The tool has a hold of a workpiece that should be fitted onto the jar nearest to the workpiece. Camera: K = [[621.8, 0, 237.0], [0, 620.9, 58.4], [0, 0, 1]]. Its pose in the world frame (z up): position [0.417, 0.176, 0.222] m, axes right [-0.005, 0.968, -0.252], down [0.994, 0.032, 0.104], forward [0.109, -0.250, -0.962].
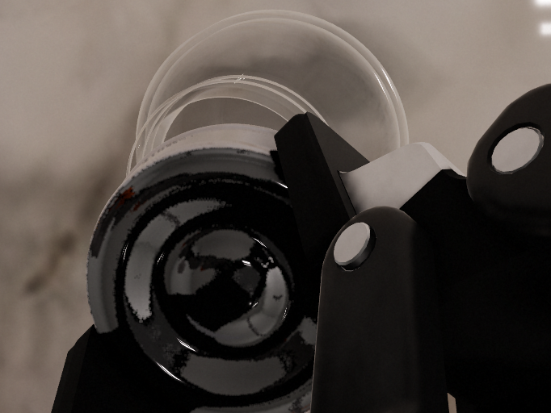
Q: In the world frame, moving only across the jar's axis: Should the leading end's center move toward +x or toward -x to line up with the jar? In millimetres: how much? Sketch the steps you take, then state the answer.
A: Move to the right ≈ -6.2 mm, along [-0.01, 1.00, 0.00]
Move toward the bottom of the picture ≈ -7.2 mm, along [1.00, 0.01, 0.00]
x: -6.2 × -0.01 + -7.2 × 1.0 = -7.1 mm
Answer: 7.1 mm -x
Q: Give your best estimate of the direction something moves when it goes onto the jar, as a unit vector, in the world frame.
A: [0.00, 0.00, -1.00]
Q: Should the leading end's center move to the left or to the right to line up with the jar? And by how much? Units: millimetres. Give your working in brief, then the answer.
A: Leading end at (237, 257), jar at (225, 196)
Gap along the axis ≈ 13.9 mm
Pushed straight on, it lands at (254, 230)
Its miss has a component of 28.3 px to the right
Scale that way ≈ 4.55 px/mm
Offset = 28.3 / 4.55 = 6.2 mm
Answer: 6.2 mm left
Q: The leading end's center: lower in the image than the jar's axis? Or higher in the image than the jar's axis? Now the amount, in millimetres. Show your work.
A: Leading end at (237, 257), jar at (225, 196)
Gap along the axis ≈ 13.9 mm
Pushed straight on, it lands at (254, 230)
Its miss has a component of 32.3 px toward the bottom of the picture
Scale that way ≈ 4.52 px/mm
Offset = 32.3 / 4.52 = 7.1 mm
Answer: 7.1 mm lower
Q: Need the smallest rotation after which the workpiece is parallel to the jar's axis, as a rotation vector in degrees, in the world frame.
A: [6, 0, 0]
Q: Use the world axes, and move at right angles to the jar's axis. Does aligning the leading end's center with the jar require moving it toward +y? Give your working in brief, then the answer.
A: Move to the right ≈ -6.2 mm, along [-0.01, 1.00, 0.00]
Move toward the bottom of the picture ≈ -7.2 mm, along [1.00, 0.01, 0.00]
y: -6.2 × 1.0 + -7.2 × 0.01 = -6.3 mm
Answer: no
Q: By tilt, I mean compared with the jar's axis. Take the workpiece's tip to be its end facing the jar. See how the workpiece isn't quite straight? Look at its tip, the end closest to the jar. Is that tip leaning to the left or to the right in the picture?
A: Left
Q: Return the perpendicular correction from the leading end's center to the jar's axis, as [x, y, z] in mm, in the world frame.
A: [-7.1, -6.3, 0.0]
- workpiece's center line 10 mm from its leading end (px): (229, 281)
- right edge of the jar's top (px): (338, 205)
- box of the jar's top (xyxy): [124, 86, 336, 303]
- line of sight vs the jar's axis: 24 deg
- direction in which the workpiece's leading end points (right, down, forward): [0.14, -0.11, 0.98]
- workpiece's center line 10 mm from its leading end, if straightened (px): (223, 281)
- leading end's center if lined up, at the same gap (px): (206, 218)
